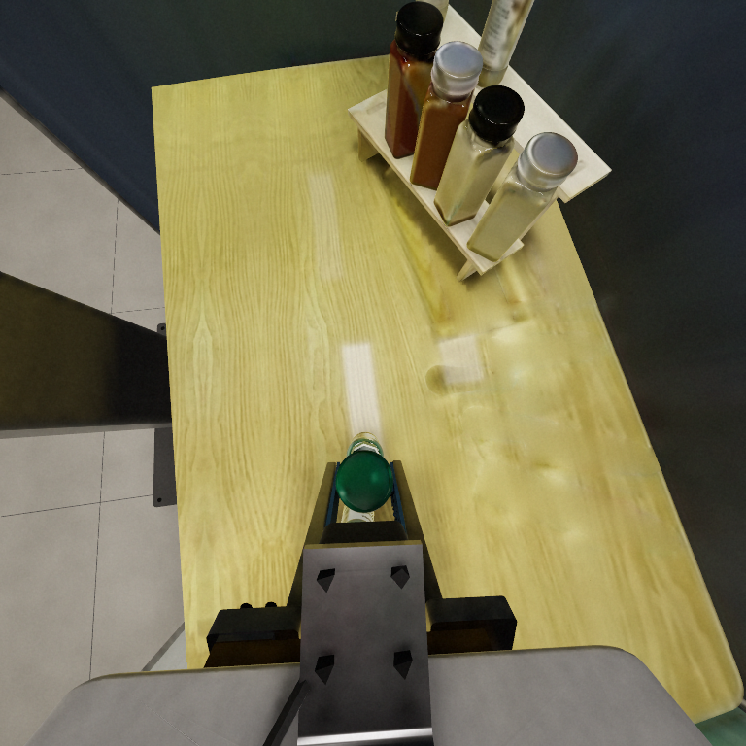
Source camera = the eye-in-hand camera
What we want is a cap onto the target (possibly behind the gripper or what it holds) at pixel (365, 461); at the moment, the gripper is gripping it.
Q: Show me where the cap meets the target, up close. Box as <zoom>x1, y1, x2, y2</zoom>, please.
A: <zoom>300, 400, 420, 520</zoom>
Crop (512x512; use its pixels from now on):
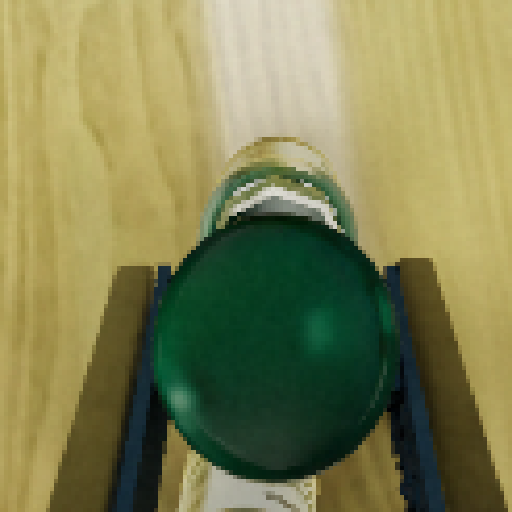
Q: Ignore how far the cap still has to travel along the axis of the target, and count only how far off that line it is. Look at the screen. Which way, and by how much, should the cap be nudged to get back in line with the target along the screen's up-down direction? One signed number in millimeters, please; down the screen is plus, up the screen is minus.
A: -8.4 mm
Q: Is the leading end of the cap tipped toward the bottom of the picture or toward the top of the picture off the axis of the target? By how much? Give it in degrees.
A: down, 23°
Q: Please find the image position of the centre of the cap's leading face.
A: [276, 360]
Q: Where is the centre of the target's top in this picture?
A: [278, 262]
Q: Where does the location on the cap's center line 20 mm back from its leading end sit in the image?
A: [276, 340]
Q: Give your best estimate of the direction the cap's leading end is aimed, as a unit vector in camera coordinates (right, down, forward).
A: [-0.03, 0.54, 0.84]
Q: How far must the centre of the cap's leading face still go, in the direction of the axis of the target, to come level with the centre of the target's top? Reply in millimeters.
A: Hard to tell when looking along the axis: roughly 25 to 47 mm. A side view would settle it.
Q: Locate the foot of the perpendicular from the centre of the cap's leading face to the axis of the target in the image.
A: [277, 304]
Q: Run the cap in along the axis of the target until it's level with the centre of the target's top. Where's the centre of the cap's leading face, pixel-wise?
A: [277, 308]
